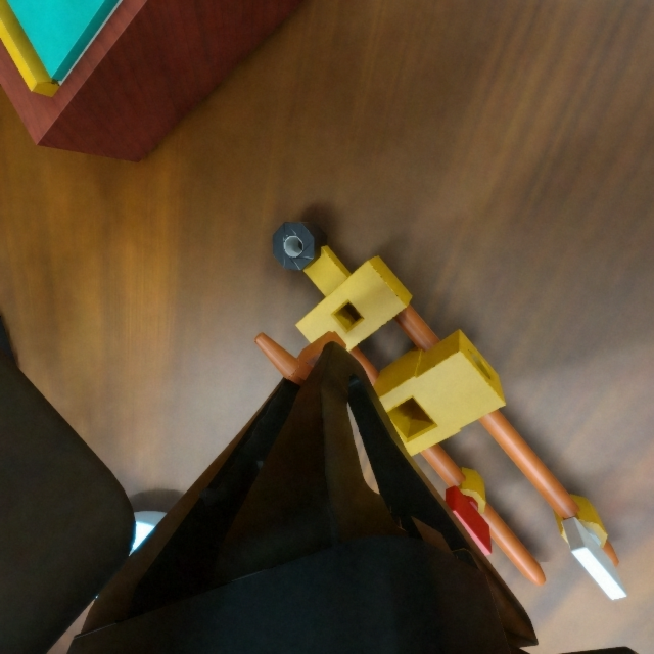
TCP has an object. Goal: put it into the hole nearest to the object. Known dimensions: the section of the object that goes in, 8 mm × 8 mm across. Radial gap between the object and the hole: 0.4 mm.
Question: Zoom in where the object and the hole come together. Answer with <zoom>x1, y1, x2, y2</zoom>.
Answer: <zoom>300, 280, 410, 390</zoom>
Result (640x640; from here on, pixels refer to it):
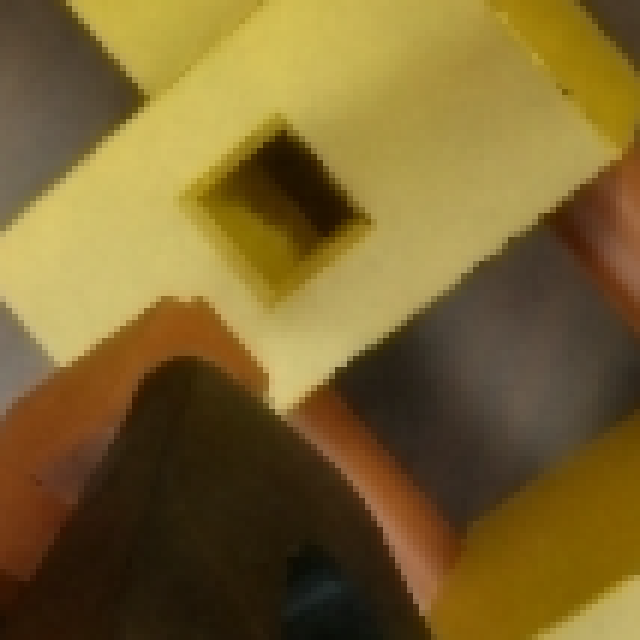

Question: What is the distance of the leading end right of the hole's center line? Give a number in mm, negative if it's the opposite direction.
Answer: -3.2

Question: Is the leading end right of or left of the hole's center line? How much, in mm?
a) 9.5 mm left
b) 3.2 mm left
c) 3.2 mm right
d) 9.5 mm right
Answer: b

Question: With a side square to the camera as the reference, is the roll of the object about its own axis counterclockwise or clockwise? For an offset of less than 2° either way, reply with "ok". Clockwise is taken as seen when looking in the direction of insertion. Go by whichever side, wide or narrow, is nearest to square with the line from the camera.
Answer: Clockwise

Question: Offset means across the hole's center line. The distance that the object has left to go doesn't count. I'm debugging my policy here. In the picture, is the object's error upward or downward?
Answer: Downward

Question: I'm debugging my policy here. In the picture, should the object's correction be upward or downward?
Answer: Upward

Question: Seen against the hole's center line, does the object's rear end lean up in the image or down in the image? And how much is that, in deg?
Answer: Unclear from this view: somewhere between 21.0° up and 12.0° down. A closer look or another angle would help.

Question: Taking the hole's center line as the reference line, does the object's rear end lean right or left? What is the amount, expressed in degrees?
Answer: Hard to tell from this view: probably between 2.0° left and 31.0° right. A closer look or another angle would help.

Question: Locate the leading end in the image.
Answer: (201, 348)

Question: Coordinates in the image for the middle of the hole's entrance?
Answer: (273, 213)

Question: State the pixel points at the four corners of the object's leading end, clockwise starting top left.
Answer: (134, 338), (207, 287), (268, 359), (195, 408)

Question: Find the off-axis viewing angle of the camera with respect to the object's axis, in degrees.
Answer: 27.4

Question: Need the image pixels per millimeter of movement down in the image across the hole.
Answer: 13.3

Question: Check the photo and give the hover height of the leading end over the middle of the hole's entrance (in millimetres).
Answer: 6.4

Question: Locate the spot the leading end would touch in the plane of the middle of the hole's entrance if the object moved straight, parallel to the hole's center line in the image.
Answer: (229, 321)

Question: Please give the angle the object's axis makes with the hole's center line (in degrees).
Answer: 9.2
